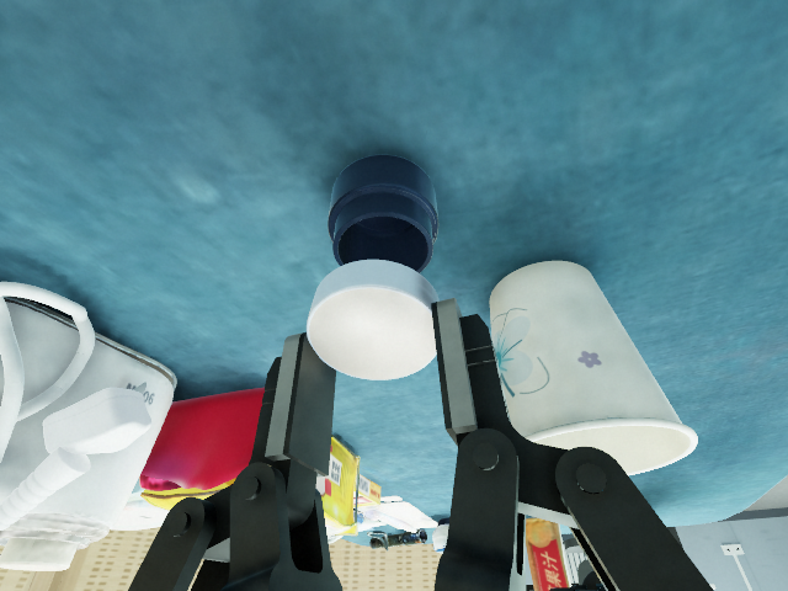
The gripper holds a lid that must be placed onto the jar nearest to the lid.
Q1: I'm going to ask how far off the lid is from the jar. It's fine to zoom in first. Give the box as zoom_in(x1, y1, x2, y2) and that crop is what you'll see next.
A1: zoom_in(260, 190, 470, 400)
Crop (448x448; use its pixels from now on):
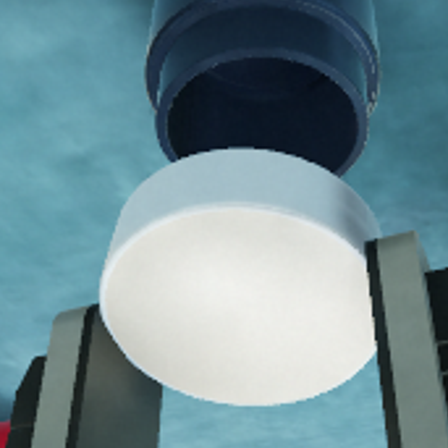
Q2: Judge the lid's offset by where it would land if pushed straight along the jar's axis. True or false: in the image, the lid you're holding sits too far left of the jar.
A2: True
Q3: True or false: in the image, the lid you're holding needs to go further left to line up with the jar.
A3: False
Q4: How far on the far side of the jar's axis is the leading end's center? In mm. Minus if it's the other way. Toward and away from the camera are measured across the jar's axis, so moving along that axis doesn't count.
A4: 0
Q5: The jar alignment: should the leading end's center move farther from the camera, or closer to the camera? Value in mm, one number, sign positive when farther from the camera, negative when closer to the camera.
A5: 0
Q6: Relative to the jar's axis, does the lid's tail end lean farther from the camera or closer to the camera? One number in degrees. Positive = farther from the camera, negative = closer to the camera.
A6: -10
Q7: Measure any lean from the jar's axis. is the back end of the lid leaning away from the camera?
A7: no
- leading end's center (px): [249, 258]
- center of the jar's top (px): [262, 132]
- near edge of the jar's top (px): [264, 46]
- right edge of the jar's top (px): [370, 134]
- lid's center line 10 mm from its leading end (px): [244, 306]
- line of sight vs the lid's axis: 43°
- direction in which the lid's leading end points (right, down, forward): [0.04, -0.65, 0.76]
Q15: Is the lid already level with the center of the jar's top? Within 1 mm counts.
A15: no
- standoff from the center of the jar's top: 27 mm
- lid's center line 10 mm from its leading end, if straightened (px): [248, 314]
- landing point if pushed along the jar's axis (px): [252, 131]
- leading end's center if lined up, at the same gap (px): [261, 258]
